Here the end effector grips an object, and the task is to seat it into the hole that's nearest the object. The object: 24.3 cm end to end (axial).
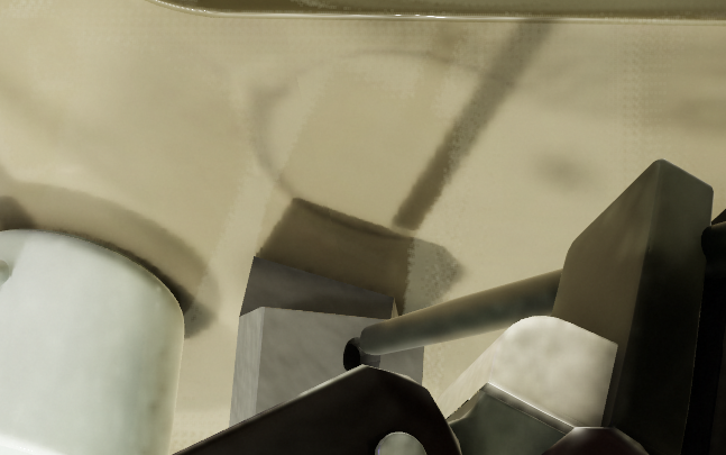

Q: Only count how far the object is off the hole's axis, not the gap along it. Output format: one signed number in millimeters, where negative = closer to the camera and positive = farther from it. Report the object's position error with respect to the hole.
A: 3

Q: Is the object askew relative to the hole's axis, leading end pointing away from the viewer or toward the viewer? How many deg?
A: 6° away

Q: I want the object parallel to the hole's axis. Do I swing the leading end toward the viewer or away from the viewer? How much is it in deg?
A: 6° toward

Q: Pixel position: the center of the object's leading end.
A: (372, 340)

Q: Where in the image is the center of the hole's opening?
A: (362, 357)

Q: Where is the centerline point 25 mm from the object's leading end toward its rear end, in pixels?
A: (395, 334)

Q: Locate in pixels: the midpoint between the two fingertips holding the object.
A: (674, 234)

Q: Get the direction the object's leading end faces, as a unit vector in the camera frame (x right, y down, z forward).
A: [-0.23, 0.16, 0.96]

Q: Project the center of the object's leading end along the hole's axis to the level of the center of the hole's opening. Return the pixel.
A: (369, 341)

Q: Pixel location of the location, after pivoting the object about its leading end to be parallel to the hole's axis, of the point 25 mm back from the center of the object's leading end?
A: (405, 333)
